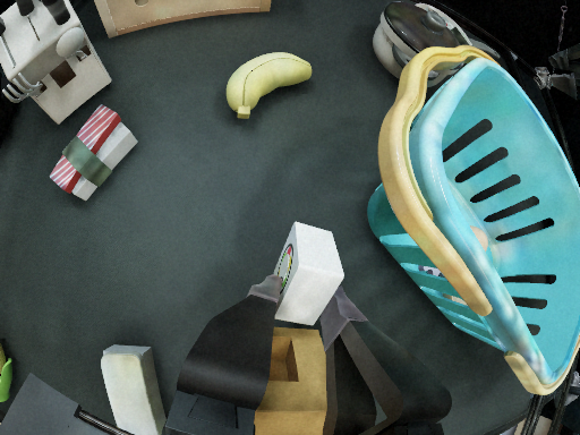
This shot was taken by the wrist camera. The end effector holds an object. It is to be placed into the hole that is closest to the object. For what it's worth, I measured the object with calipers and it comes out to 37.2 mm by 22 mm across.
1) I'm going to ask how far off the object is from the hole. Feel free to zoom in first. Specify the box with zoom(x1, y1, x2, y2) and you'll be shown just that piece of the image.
zoom(160, 190, 380, 410)
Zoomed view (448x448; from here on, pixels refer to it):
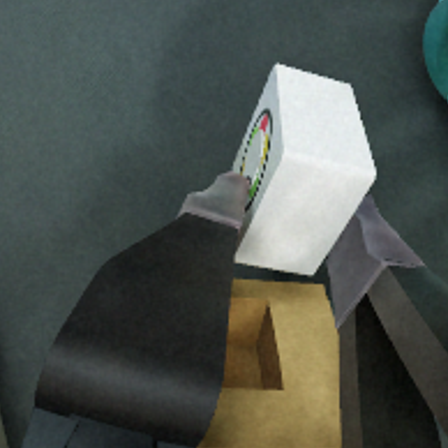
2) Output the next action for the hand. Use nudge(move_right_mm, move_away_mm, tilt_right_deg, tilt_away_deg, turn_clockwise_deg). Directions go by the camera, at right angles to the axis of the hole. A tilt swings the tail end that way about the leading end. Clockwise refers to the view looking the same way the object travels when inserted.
nudge(-1.0, -12.4, -10, 12, -1)
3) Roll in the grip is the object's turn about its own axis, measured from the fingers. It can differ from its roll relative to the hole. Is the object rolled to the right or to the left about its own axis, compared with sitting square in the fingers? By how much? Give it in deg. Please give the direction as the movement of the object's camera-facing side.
5 degrees right
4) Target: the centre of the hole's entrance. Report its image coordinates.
(237, 339)
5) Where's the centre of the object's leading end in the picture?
(269, 218)
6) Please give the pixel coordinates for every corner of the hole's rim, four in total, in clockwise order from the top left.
(197, 293), (269, 299), (285, 390), (199, 386)
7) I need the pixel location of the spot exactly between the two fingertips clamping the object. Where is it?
(291, 196)
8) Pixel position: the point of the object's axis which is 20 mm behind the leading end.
(295, 166)
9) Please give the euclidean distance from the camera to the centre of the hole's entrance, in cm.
16.3 cm
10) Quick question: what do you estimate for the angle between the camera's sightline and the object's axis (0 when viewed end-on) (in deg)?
47
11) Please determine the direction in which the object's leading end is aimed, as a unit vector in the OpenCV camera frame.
[-0.33, 0.83, 0.46]
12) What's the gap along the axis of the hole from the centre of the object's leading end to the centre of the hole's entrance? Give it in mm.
36 mm
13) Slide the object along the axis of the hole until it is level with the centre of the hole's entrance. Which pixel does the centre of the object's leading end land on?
(247, 312)
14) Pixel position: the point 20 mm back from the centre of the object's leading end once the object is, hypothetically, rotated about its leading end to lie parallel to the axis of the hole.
(283, 154)
